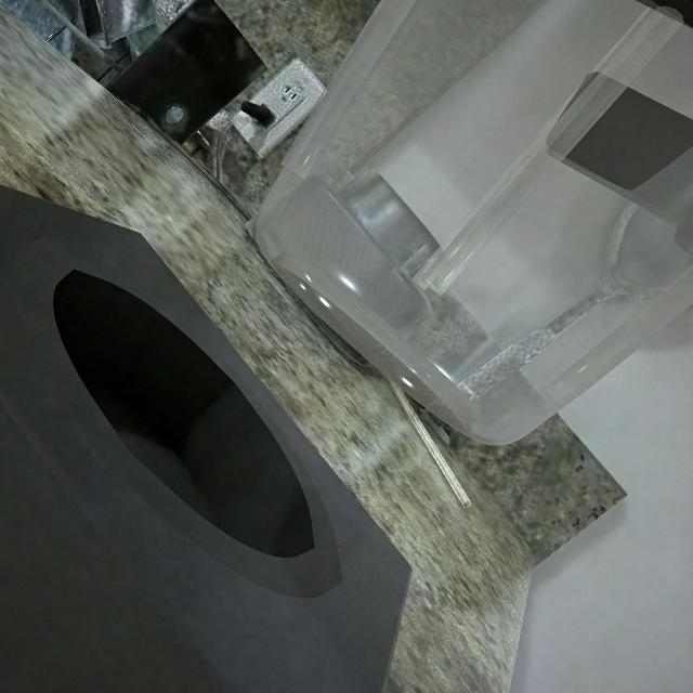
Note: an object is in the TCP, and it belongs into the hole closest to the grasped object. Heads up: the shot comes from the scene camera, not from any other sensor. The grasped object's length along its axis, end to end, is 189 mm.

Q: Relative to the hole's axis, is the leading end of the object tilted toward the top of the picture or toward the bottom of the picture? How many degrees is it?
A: 8.4° down

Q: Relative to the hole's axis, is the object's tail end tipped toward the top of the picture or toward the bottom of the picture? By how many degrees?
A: 8.4° up

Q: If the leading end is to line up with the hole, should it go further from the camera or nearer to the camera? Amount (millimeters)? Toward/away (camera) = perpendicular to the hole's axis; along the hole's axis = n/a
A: 5.4 mm further

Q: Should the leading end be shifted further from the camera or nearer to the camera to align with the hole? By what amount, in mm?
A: 5.4 mm further

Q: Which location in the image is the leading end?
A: (369, 345)

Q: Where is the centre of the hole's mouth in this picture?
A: (194, 409)

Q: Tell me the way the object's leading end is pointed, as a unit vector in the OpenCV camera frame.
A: [-0.65, 0.75, 0.10]

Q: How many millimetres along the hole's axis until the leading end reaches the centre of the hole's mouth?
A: 37.9 mm

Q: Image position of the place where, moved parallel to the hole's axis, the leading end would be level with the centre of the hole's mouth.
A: (230, 463)

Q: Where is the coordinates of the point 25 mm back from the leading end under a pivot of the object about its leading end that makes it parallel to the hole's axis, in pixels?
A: (465, 263)

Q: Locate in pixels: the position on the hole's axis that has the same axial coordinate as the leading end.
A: (328, 293)
